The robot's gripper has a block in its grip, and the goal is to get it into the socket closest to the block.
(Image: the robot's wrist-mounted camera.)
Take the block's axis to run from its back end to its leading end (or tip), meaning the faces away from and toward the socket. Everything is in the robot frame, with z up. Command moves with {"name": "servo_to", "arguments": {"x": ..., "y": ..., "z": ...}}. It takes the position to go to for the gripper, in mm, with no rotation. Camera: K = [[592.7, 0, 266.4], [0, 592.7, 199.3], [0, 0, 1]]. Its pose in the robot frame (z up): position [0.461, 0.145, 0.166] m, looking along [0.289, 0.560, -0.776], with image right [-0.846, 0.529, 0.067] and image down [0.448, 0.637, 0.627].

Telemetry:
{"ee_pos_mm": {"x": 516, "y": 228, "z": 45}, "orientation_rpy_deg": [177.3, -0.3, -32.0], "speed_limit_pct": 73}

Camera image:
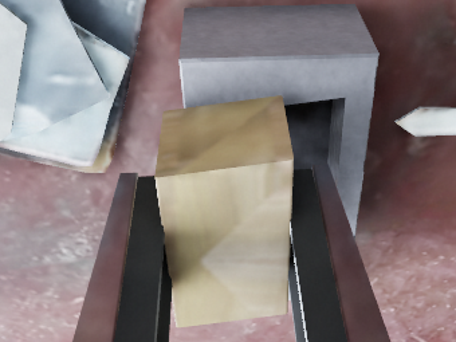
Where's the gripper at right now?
{"x": 516, "y": 228, "z": 45}
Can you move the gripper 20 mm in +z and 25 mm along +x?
{"name": "servo_to", "arguments": {"x": 541, "y": 228, "z": 65}}
